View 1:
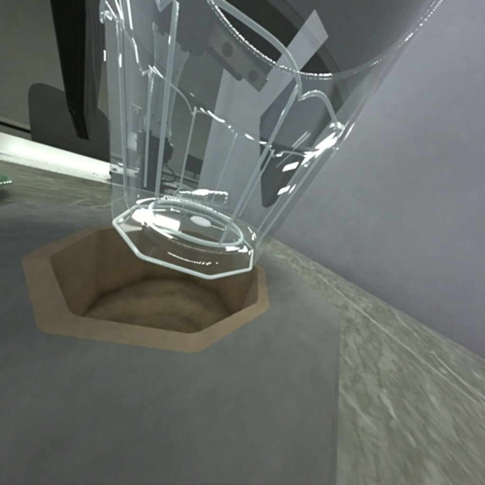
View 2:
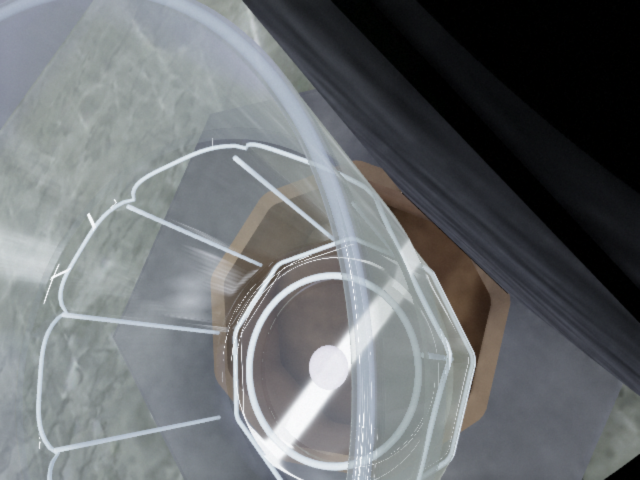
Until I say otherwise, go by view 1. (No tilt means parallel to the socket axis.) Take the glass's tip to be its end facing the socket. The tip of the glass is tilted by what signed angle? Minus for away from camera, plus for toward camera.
-5°
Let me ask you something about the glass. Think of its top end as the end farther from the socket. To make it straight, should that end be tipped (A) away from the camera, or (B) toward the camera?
A
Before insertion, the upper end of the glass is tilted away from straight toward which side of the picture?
Right
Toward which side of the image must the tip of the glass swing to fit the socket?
Right
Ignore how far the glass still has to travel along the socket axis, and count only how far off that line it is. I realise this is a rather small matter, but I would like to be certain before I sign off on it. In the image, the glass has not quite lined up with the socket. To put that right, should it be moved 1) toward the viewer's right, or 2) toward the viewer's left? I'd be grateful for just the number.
2
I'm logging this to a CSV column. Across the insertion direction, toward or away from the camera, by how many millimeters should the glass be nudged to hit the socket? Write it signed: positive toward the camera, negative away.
12
